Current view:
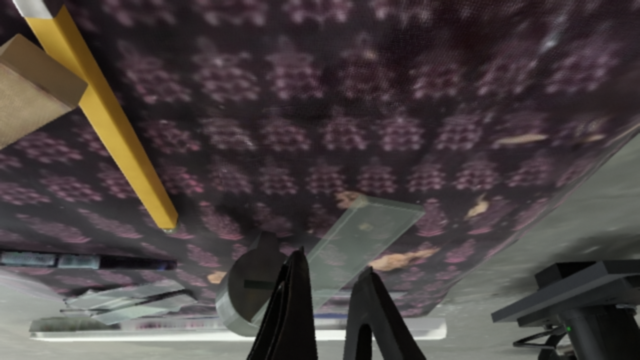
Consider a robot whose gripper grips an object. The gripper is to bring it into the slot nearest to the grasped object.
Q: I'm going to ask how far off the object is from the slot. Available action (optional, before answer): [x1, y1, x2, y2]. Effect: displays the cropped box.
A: [220, 190, 390, 360]
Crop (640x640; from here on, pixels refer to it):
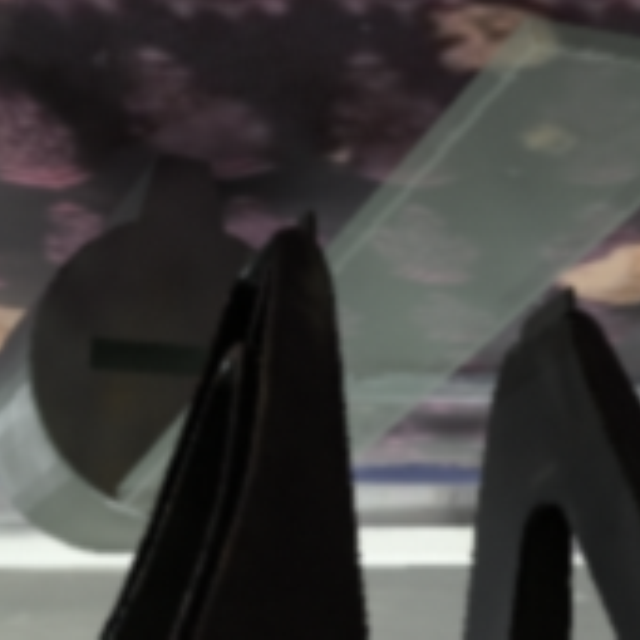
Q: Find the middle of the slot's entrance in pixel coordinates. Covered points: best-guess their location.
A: (179, 359)
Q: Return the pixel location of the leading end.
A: (211, 498)
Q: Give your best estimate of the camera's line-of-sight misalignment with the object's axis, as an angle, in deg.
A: 30 degrees
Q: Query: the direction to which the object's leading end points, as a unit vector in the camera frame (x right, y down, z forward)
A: [-0.45, 0.63, 0.63]
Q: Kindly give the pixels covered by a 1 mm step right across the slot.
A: 6.2
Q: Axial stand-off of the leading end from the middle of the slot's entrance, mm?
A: 18.2 mm
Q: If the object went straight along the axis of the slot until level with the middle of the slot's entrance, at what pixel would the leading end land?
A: (169, 521)
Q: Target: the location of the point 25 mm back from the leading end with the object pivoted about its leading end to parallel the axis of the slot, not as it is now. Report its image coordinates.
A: (280, 460)
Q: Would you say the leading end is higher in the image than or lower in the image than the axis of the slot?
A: lower
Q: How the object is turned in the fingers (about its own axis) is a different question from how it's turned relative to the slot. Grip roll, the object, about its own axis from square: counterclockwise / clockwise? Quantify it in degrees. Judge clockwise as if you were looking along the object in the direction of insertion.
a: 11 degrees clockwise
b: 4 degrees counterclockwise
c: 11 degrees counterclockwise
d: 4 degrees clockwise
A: c
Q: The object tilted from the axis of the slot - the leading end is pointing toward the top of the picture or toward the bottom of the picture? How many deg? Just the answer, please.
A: down, 11 degrees
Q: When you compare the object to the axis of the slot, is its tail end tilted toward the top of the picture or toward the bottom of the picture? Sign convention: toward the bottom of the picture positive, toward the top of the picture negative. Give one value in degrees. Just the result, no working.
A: -11
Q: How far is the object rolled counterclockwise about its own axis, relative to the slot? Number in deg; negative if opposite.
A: 3
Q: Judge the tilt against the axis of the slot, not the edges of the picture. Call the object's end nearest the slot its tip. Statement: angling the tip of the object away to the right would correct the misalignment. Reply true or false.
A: true
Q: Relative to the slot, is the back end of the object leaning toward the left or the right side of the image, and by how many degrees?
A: Toward the right side, 2 degrees
